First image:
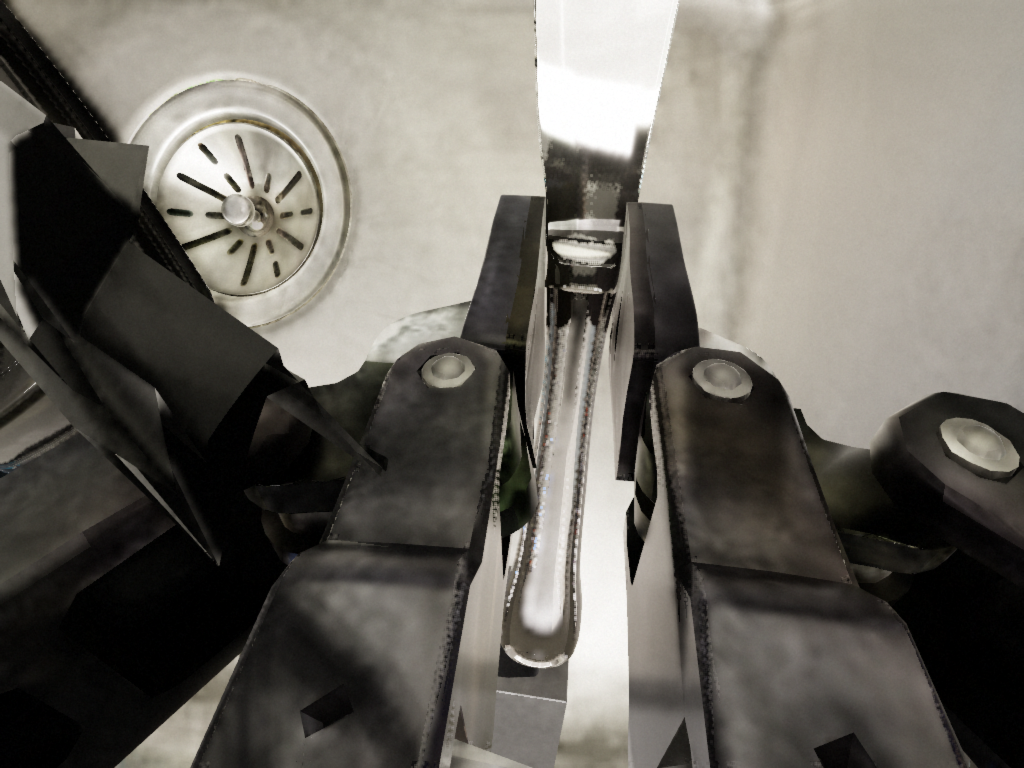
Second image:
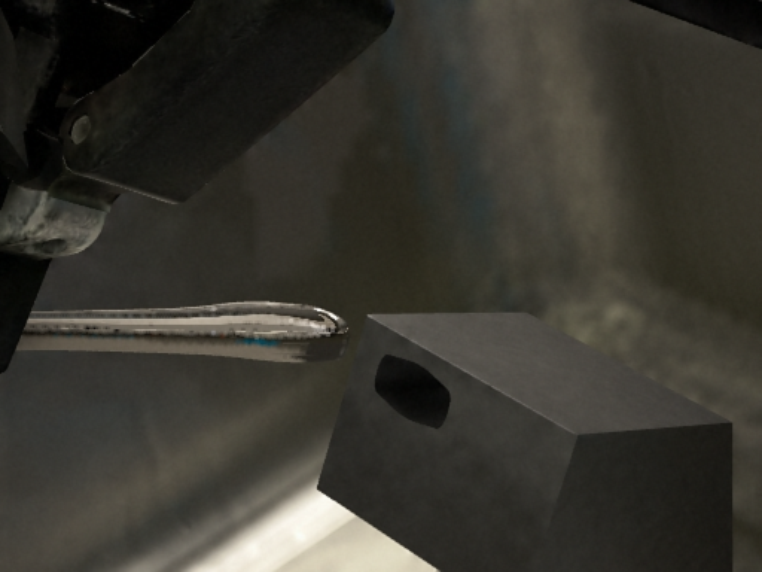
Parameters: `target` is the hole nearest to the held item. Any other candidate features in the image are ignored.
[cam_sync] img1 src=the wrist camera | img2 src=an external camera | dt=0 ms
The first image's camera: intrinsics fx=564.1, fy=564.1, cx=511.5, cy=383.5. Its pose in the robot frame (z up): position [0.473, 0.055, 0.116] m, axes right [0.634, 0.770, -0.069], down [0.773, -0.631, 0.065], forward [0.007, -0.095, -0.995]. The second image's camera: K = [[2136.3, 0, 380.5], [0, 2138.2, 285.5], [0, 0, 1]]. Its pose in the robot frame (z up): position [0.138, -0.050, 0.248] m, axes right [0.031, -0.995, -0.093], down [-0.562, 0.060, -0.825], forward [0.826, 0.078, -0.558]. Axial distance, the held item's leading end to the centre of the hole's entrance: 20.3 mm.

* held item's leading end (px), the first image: (535, 656)
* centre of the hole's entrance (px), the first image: (502, 656)
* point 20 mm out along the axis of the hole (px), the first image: (505, 615)
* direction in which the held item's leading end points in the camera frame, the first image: [-0.05, 0.83, 0.55]
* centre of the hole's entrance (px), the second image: (411, 391)
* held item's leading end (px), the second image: (336, 331)
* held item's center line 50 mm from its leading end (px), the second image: (172, 330)
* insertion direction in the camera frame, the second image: [0.69, 0.00, 0.73]
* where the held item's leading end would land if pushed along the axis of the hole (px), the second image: (396, 330)
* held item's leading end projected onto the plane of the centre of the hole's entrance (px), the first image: (529, 697)
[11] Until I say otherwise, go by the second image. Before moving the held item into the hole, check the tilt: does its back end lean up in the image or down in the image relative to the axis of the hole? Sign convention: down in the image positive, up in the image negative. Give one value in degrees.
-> -1
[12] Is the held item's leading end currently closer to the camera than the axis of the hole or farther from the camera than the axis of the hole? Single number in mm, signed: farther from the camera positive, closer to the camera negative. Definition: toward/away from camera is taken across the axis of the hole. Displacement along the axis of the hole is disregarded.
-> 4
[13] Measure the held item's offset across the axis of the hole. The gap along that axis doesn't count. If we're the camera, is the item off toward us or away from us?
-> away from us
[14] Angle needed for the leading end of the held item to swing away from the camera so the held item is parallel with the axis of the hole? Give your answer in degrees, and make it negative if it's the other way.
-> -1
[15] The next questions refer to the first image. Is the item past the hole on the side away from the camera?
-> No
